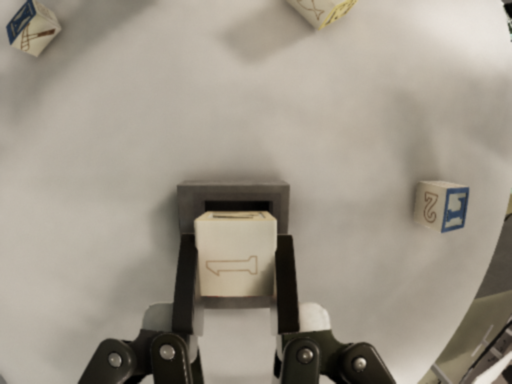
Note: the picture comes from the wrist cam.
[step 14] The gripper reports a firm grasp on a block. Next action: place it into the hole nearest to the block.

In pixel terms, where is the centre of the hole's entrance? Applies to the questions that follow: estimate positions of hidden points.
[237, 235]

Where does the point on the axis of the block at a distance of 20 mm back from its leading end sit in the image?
[236, 253]

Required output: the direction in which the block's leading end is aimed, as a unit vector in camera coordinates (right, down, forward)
[-0.06, -0.02, 1.00]

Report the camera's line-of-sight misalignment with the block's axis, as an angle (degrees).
13

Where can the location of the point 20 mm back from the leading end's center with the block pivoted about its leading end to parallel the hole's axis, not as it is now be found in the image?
[237, 260]

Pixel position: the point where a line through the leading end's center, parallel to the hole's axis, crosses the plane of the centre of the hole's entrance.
[237, 238]

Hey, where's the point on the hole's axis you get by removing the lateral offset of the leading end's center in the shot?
[237, 238]

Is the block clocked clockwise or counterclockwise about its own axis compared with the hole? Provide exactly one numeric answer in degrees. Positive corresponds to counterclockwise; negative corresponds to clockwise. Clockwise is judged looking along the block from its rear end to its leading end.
0

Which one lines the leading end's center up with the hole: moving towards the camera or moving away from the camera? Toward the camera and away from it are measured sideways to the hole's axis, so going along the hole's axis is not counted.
towards

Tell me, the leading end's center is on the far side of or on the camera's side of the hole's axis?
far side

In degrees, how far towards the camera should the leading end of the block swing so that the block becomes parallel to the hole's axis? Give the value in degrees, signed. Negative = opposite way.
9

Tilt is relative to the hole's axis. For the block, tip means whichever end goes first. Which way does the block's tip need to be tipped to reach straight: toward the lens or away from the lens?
Toward the lens, by 9°.
